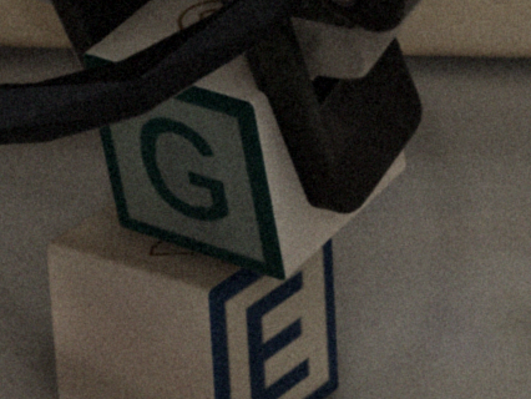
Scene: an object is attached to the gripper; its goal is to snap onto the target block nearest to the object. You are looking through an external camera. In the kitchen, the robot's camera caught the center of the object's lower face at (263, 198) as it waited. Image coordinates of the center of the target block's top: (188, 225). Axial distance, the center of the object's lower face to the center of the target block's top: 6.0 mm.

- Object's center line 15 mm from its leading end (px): (247, 111)
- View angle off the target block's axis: 64 degrees
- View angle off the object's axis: 55 degrees
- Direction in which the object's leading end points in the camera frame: [0.16, 0.82, 0.55]
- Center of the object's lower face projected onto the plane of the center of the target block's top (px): (265, 236)
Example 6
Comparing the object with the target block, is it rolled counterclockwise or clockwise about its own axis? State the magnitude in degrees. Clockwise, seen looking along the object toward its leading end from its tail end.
3 degrees clockwise
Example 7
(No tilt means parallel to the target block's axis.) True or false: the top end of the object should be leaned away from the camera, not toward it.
True
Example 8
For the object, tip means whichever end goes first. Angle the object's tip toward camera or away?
toward
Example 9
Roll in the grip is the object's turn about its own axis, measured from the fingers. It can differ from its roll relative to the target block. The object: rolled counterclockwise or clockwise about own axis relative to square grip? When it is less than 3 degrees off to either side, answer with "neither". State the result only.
neither
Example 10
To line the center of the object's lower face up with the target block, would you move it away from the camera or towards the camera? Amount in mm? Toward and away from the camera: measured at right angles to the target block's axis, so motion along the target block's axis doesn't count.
5 mm away
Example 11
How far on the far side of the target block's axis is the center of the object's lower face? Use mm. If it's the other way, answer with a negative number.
-5
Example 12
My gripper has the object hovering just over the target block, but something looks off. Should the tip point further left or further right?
Further left.
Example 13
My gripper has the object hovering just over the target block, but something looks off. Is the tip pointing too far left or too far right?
Too far right.
